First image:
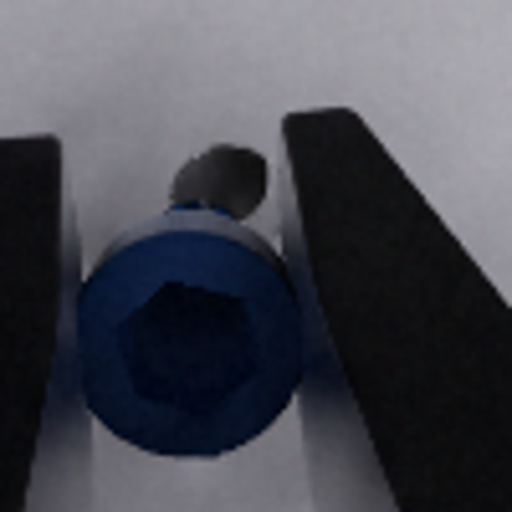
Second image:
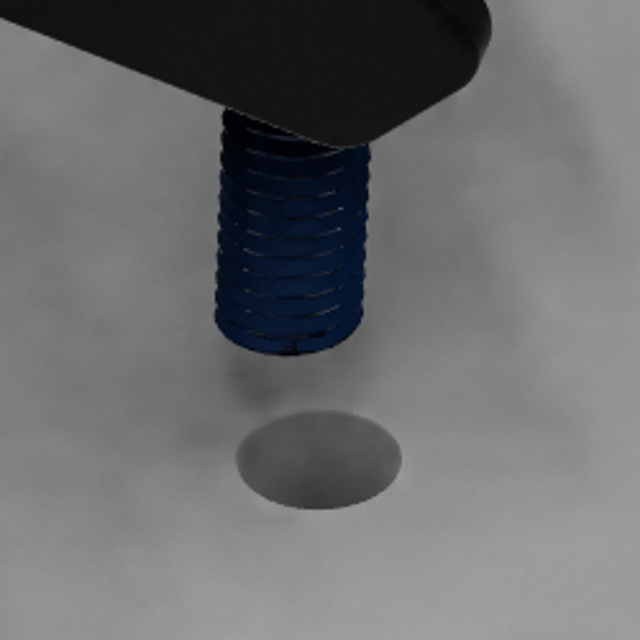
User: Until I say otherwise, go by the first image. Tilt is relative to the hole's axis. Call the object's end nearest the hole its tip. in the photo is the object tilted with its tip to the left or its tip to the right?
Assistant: right

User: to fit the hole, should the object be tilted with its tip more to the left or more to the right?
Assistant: left

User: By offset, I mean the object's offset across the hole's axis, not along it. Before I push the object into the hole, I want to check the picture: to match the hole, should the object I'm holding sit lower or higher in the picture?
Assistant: higher

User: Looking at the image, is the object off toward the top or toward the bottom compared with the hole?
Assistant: It's off toward the bottom of the image.

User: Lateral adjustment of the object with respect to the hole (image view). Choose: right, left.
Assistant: Right
